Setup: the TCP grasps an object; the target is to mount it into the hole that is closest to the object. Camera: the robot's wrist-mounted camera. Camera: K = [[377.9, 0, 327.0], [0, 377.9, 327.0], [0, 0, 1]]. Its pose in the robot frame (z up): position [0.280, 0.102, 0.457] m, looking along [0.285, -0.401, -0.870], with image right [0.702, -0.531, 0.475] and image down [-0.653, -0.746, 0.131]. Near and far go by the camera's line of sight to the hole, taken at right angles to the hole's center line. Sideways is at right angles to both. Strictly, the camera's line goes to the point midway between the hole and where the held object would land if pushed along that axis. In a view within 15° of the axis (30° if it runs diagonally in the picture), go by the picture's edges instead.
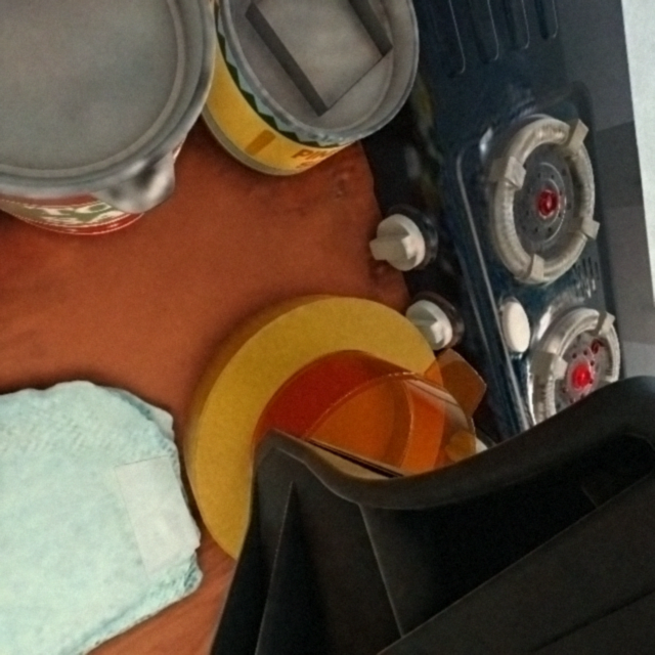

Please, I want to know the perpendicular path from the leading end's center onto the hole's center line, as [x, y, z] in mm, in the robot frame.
[1.9, -7.6, 0.0]
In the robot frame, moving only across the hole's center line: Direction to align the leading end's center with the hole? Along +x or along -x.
+x
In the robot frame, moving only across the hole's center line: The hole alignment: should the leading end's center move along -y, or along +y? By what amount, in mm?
7.6 mm -y
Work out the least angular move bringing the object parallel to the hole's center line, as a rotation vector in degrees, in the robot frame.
[-3, 4, 0]
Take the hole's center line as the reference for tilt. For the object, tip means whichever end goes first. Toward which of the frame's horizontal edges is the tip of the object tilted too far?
Toward the top edge
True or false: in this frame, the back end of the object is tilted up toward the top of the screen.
False
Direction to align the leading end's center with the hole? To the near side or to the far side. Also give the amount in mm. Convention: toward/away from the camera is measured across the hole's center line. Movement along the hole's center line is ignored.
7.8 mm to the far side
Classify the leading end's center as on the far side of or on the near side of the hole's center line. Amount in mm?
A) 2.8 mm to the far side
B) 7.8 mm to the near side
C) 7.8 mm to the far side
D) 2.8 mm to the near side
B
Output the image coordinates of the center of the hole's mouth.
x=341, y=439
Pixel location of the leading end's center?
x=339, y=440
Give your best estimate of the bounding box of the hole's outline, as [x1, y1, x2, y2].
[252, 349, 411, 527]
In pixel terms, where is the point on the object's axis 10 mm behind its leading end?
x=350, y=451
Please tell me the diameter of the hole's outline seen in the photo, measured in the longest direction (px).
188
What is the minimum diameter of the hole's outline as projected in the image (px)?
147
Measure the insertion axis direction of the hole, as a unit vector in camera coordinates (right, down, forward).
[-0.47, -0.13, 0.87]
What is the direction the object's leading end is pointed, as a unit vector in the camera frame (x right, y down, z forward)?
[-0.45, -0.21, 0.87]
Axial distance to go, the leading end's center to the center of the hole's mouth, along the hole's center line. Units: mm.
9.1 mm
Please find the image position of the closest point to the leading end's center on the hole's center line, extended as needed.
x=351, y=447
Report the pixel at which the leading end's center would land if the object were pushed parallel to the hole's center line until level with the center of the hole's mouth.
x=330, y=432
